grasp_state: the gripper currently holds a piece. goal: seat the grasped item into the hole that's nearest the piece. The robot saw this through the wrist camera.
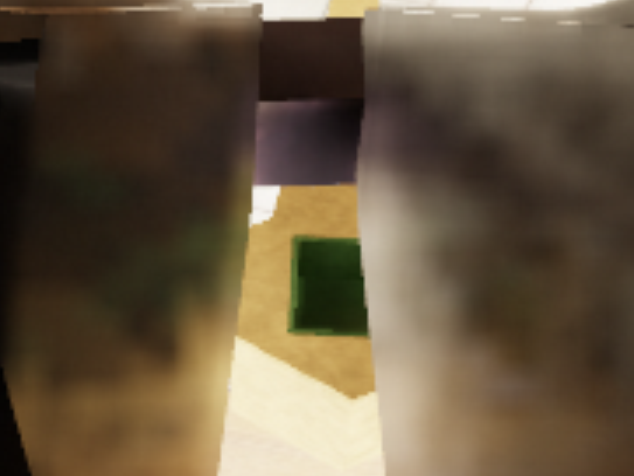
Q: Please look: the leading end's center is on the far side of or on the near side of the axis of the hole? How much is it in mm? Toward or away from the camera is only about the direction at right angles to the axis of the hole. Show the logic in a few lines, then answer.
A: Leading end at (302, 144), hole at (354, 286)
Gap along the axis ≈ 17.0 mm
Pushed straight in, it lands at (294, 252)
Its miss has a component of 27.6 px to the far side
Scale that way ≈ 7.88 px/mm
Offset = 27.6 / 7.88 = 3.5 mm
So: far side, 3.5 mm
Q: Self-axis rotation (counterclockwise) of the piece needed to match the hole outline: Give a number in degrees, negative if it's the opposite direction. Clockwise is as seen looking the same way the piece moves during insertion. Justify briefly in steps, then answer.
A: Across its leading end, its midline runs from (243, 146) to (360, 142)
Matched to the hole, that would run from (243, 140) to (361, 148)
So it's rolled about 7° counterclockwise
So: -7
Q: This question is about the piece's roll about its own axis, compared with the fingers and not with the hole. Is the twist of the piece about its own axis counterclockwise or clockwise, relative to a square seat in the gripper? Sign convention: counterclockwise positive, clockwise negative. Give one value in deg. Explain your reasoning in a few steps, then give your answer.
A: Across its leading end, its midline runs from (243, 146) to (360, 142)
Square in the fingers, that would run from (243, 141) to (361, 147)
So it's rolled about 6° counterclockwise
So: 6
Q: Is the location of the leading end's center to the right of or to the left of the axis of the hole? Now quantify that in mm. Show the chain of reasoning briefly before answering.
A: Leading end at (302, 144), hole at (354, 286)
Gap along the axis ≈ 17.0 mm
Pushed straight in, it lands at (294, 252)
Its miss has a component of 63.8 px left
Scale that way ≈ 9.94 px/mm
Offset = 63.8 / 9.94 = 6.4 mm
So: left, 6.4 mm
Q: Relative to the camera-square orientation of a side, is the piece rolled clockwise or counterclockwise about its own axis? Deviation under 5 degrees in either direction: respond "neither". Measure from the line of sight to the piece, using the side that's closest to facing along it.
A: counterclockwise
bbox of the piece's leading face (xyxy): [240, 103, 368, 188]
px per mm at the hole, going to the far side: 8.0
